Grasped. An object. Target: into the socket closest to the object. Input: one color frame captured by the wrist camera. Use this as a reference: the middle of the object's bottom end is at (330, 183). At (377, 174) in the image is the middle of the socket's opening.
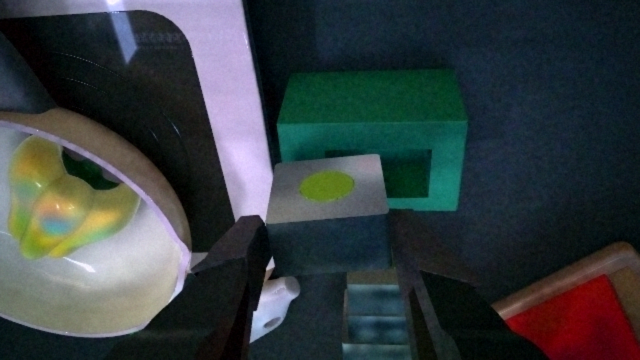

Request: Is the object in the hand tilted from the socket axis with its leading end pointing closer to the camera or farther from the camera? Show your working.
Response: Leading end at (330, 183)
30 mm back along its center line: (330, 232)
If it were straight, that would be at (324, 240)
The difference has a component of 7.5 px closer to the camera
At about 2.22 px/mm, that's 7.5 / 2.22 = 3.4 mm
Its rear end leans asin(3.4 / 30) = 7° that way, so its leading end points farther from the camera
So: farther
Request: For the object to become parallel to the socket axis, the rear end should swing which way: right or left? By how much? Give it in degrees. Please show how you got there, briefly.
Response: Leading end at (330, 183)
30 mm back along its center line: (330, 232)
If it were straight, that would be at (324, 240)
The difference has a component of 6.2 px right
At about 3.08 px/mm, that's 6.2 / 3.08 = 2.0 mm
Its rear end leans asin(2.0 / 30) = 4° that way, so its leading end points left
So: left, 4 deg
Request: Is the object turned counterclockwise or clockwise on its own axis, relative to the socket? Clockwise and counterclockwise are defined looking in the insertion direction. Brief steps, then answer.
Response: Across its leading end, its midline runs from (280, 187) to (380, 178)
Matched to the socket, that would run from (279, 185) to (380, 181)
So it's rolled about 3° counterclockwise
So: counterclockwise
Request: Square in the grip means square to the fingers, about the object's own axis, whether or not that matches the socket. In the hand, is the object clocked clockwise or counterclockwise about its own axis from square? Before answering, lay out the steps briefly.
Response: Across its leading end, its midline runs from (280, 187) to (380, 178)
Square in the fingers, that would run from (279, 183) to (380, 183)
So it's rolled about 6° counterclockwise
So: counterclockwise
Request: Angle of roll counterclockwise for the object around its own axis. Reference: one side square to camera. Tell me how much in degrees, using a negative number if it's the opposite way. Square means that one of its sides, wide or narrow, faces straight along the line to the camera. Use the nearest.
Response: 6
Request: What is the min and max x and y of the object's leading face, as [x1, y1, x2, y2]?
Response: [275, 153, 382, 211]
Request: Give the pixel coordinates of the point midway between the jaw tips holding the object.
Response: (330, 217)
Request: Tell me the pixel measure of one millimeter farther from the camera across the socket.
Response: 2.1
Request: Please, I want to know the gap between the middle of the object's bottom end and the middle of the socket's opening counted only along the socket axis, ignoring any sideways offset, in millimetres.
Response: 6.6 mm
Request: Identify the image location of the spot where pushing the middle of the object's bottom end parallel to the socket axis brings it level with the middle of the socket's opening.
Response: (331, 172)
